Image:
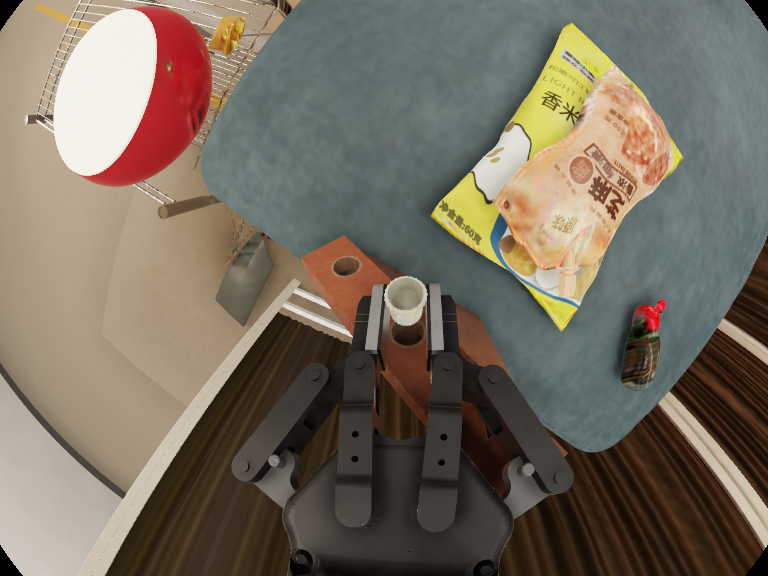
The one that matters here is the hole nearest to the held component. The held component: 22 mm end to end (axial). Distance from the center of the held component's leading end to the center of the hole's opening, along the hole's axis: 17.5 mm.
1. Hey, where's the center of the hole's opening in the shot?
[407, 331]
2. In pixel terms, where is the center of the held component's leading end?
[406, 312]
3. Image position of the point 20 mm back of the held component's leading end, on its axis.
[404, 294]
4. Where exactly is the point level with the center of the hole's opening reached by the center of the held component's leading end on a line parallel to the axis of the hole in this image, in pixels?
[407, 331]
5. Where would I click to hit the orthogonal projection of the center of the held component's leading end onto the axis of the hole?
[406, 313]
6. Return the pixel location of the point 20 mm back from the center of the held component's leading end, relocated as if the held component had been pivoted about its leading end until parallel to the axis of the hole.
[404, 286]
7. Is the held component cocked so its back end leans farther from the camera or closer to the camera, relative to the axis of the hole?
Closer
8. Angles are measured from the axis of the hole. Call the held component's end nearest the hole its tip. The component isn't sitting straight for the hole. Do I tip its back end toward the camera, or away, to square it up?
Away
